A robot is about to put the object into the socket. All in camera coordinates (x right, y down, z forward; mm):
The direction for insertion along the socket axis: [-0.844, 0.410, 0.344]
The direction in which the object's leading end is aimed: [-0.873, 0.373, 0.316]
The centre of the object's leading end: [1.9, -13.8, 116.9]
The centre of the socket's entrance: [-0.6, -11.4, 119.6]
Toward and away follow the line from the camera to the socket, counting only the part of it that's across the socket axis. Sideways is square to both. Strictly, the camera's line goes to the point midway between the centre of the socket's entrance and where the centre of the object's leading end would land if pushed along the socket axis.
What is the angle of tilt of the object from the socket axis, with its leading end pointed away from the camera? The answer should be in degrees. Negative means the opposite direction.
-1
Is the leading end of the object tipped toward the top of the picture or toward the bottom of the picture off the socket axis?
Up
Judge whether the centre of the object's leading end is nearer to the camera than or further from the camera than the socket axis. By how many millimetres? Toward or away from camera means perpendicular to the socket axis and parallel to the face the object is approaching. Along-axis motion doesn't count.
Nearer, 1 mm
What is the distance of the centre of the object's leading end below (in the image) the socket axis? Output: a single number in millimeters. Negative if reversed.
-1
